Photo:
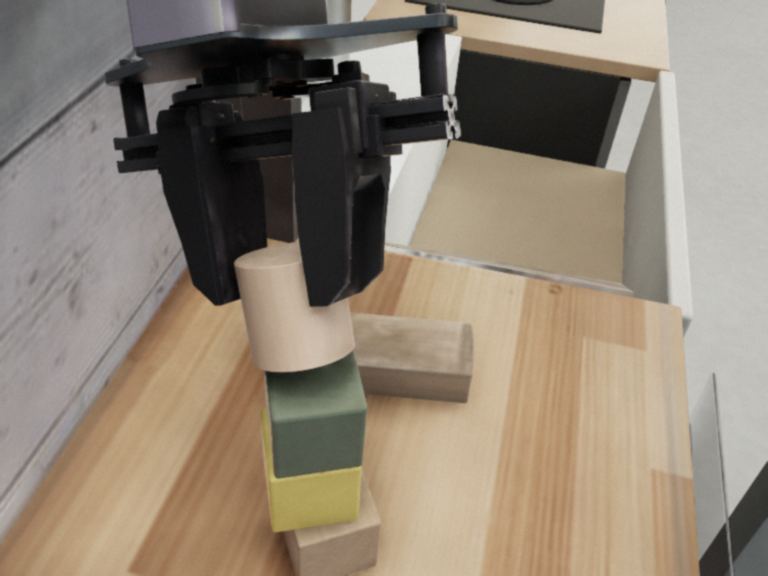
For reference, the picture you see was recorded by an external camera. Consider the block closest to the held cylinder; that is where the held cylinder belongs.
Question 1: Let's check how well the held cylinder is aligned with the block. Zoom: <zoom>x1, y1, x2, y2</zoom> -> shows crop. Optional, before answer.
<zoom>170, 180, 420, 430</zoom>
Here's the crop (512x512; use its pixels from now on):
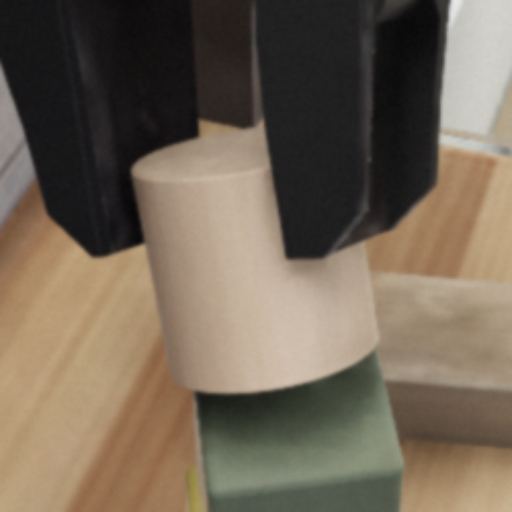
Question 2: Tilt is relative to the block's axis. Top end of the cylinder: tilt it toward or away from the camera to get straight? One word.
toward
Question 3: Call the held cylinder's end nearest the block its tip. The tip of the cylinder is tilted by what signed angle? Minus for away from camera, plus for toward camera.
+27.4°
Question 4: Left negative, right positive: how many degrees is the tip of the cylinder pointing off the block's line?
9.2°
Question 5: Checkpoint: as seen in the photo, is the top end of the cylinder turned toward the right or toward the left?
left
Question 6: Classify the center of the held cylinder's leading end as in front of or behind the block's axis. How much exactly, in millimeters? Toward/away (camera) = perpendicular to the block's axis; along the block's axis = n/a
behind, 1.5 mm
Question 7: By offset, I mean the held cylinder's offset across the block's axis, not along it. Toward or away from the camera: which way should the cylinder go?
Toward the camera
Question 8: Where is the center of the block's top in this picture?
(293, 400)
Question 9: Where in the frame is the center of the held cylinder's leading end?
(274, 352)
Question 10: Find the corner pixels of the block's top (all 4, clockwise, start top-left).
(188, 337), (370, 318), (407, 467), (207, 492)
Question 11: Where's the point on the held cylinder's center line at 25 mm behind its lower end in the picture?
(242, 175)
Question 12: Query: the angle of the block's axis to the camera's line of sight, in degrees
41.5 degrees
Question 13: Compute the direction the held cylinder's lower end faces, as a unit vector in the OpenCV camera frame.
[0.14, 0.96, 0.26]
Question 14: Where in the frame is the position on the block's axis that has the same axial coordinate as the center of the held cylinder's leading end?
(293, 360)
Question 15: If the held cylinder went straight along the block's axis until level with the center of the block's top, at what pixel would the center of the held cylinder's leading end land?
(275, 392)
